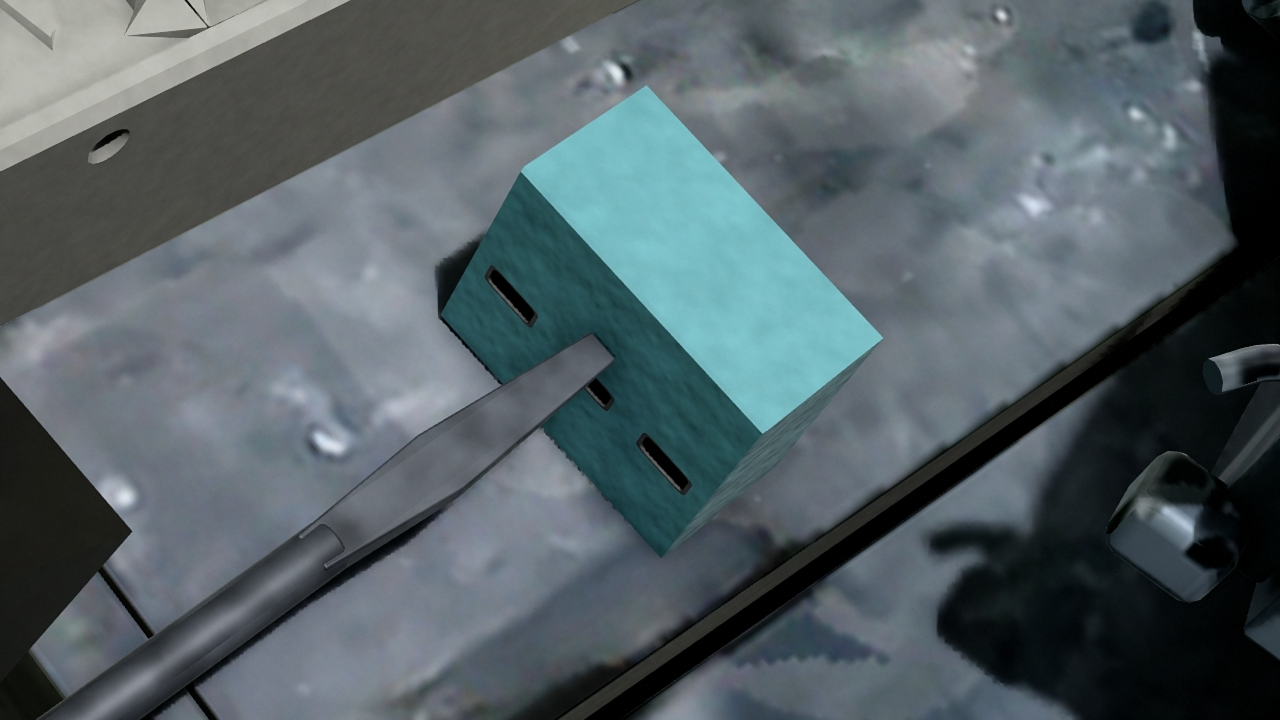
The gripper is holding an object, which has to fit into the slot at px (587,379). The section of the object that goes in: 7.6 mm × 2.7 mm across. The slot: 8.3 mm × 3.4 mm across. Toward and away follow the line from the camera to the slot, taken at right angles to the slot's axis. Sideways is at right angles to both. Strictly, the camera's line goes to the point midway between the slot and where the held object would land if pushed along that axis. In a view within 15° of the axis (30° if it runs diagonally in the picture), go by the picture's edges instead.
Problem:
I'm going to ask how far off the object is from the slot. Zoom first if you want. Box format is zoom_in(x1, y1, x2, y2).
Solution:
zoom_in(490, 220, 740, 470)
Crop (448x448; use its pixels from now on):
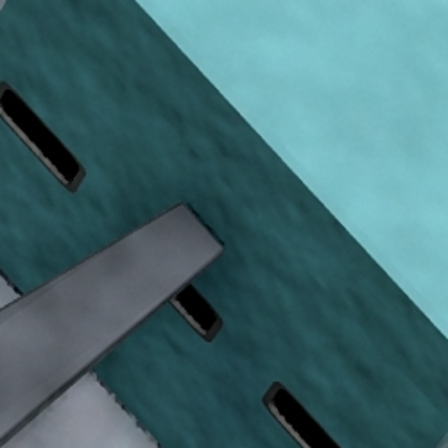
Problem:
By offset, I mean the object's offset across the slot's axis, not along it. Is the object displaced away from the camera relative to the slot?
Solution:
No
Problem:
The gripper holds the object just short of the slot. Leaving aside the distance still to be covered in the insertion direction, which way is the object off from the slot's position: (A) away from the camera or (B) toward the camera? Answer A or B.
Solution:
B
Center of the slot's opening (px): (173, 286)
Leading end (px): (202, 226)
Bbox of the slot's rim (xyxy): [129, 234, 218, 337]
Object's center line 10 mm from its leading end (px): (107, 296)
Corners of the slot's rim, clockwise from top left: (144, 234), (218, 316), (203, 337), (129, 256)
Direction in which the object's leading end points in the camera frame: [0.68, -0.50, 0.53]
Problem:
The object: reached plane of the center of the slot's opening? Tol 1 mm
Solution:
Yes
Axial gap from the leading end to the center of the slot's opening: 0.2 mm
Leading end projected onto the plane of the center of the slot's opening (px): (205, 225)
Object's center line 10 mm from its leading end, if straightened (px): (109, 295)
